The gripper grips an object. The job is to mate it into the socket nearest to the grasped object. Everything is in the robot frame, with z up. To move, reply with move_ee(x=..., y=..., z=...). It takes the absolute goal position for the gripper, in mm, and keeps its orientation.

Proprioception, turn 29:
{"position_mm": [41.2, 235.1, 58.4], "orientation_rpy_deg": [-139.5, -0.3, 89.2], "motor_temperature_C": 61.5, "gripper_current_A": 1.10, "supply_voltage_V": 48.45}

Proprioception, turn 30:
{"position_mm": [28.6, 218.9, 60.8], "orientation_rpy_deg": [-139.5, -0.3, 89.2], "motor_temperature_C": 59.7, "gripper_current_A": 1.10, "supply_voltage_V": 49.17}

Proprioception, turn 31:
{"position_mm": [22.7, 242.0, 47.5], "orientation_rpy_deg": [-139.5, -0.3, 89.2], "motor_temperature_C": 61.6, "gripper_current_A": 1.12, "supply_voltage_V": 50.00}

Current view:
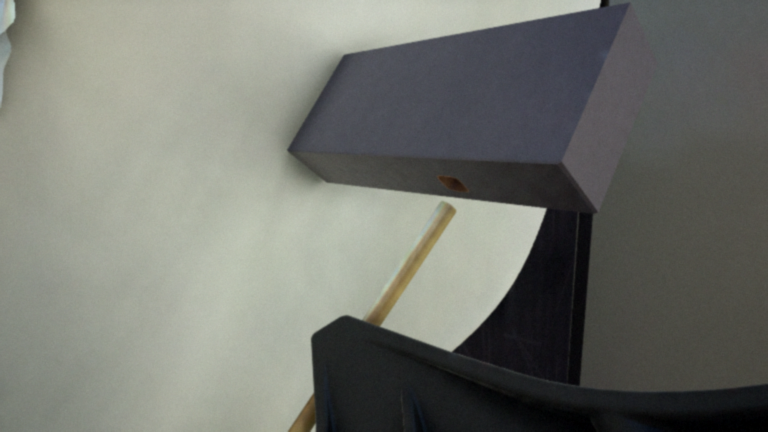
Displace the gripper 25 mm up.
move_ee(x=22.7, y=242.0, z=72.5)

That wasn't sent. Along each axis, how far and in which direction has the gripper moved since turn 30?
[-5.9, 23.1, -13.3]

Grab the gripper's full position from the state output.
[22.7, 242.0, 47.5]
